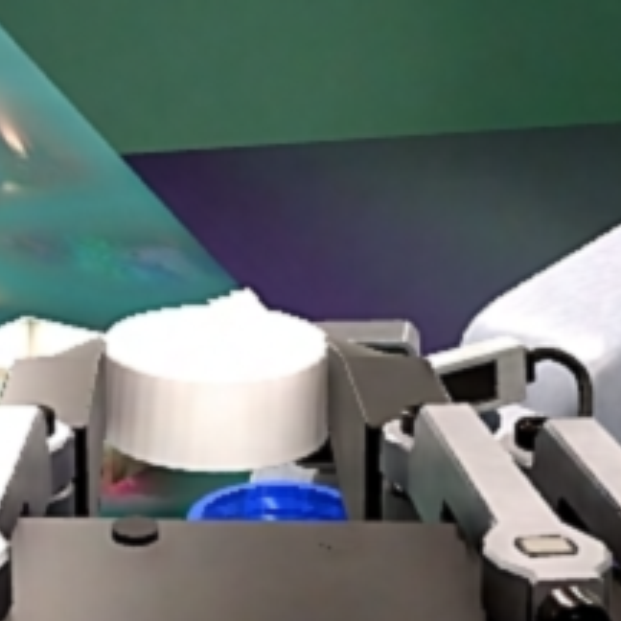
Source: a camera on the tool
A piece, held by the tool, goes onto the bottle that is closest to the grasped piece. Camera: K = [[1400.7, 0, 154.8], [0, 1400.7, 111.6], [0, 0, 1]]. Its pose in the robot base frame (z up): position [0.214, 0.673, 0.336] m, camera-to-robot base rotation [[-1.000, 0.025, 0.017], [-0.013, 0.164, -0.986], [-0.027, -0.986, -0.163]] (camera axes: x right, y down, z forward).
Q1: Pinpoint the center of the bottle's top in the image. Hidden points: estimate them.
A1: (280, 519)
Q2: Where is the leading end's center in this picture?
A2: (215, 427)
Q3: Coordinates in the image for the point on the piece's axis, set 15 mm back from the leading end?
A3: (215, 337)
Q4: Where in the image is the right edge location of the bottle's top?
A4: (375, 519)
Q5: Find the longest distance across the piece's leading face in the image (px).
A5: 229 px
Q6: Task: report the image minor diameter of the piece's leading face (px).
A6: 85 px
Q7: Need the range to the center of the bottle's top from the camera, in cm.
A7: 23.4 cm
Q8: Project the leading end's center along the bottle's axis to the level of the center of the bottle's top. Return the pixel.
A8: (216, 508)
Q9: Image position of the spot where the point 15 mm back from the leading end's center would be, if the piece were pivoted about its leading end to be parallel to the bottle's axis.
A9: (213, 337)
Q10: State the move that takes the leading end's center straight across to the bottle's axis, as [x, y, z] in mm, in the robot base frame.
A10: [-10.0, 4.5, 0.0]
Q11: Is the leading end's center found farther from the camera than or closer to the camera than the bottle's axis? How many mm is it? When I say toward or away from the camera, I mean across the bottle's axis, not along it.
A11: farther, 4.0 mm
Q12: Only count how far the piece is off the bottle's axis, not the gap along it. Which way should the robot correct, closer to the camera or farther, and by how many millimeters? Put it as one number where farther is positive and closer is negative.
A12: -4.0 mm
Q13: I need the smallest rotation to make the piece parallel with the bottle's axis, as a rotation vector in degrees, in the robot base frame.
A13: [-1, 1, 0]
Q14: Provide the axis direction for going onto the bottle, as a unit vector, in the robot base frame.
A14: [0.00, 0.00, -1.00]
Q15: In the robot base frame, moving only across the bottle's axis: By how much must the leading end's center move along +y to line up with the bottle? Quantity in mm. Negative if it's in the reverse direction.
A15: 4.5
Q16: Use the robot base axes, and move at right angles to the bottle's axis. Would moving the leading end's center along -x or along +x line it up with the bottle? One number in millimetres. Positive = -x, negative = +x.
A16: 10.0
